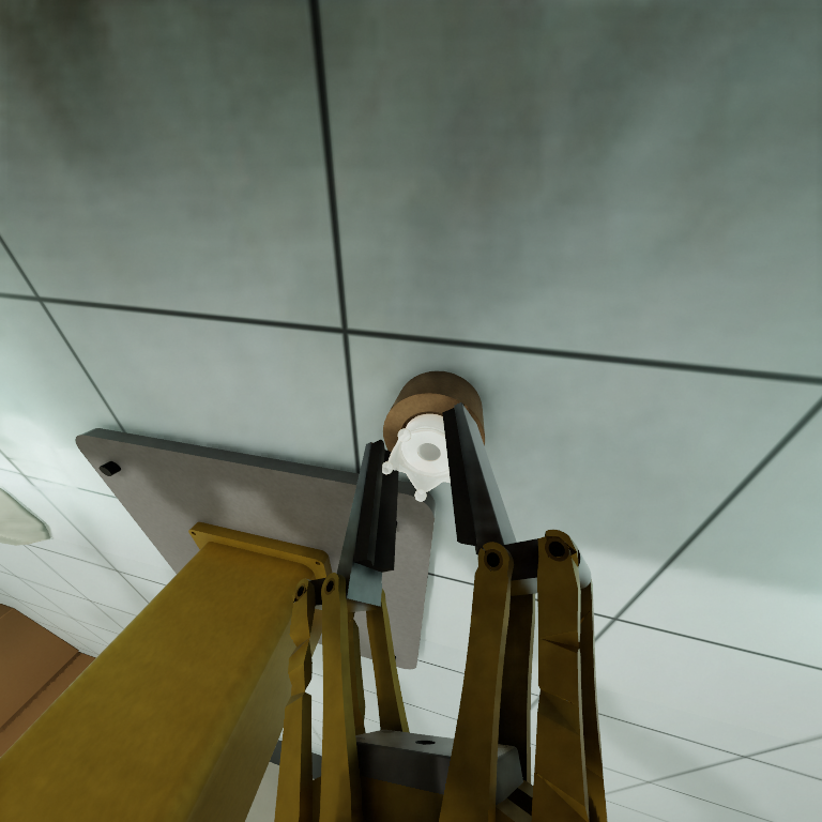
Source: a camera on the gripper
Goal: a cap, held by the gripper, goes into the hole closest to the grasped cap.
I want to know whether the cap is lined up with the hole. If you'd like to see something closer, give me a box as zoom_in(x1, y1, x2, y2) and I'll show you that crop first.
zoom_in(360, 370, 470, 480)
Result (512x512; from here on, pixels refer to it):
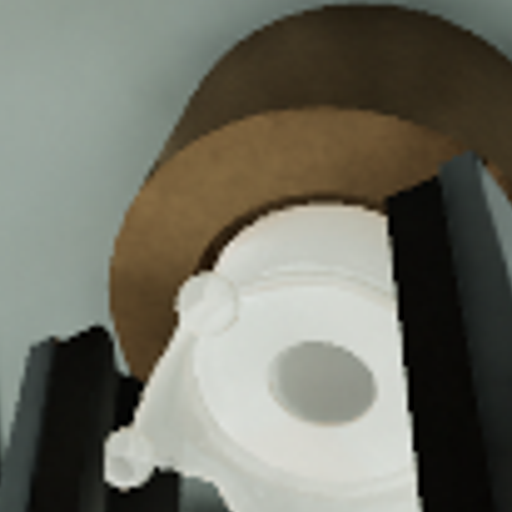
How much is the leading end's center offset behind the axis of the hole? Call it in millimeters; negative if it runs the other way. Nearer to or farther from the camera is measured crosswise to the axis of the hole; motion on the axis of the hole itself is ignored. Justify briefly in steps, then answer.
Leading end at (336,320), hole at (335,327)
Gap along the axis ≈ 2.9 mm
Pushed straight in, it lands at (339,308)
Its miss has a component of 19.1 px toward the viewer
Scale that way ≈ 5.55 px/mm
Offset = 19.1 / 5.55 = 3.4 mm
=> -3.4
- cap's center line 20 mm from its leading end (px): (315,409)
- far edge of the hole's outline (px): (310,441)
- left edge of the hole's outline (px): (188,292)
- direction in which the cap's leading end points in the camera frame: [0.21, -0.48, 0.85]
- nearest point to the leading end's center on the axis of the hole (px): (333,339)
